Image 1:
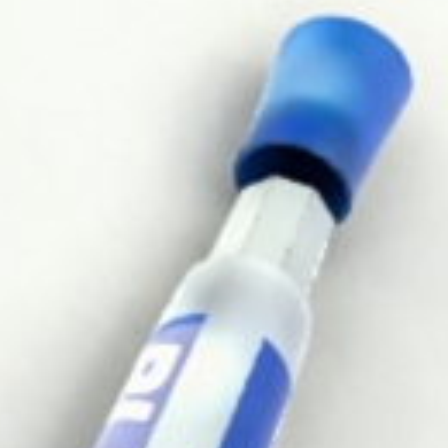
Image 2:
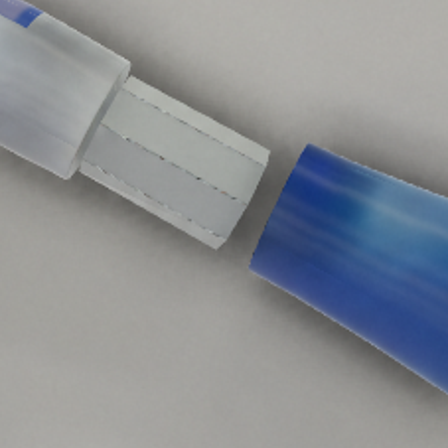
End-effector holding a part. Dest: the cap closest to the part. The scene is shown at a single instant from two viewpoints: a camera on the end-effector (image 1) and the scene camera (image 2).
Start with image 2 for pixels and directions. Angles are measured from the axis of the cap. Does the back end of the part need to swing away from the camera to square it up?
Yes

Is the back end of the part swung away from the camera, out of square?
No

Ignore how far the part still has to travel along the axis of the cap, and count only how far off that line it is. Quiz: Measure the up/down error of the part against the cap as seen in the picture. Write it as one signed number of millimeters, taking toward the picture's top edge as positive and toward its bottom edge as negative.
-1 mm

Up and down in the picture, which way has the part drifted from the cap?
Down

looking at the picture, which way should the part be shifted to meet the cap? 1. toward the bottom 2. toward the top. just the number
2

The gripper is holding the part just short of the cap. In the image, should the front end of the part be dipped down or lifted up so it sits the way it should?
up

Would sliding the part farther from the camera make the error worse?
Yes

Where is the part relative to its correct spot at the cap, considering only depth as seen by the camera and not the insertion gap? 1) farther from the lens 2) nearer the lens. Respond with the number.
1

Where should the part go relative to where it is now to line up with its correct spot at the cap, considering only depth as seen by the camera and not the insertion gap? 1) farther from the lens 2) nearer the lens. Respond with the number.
2
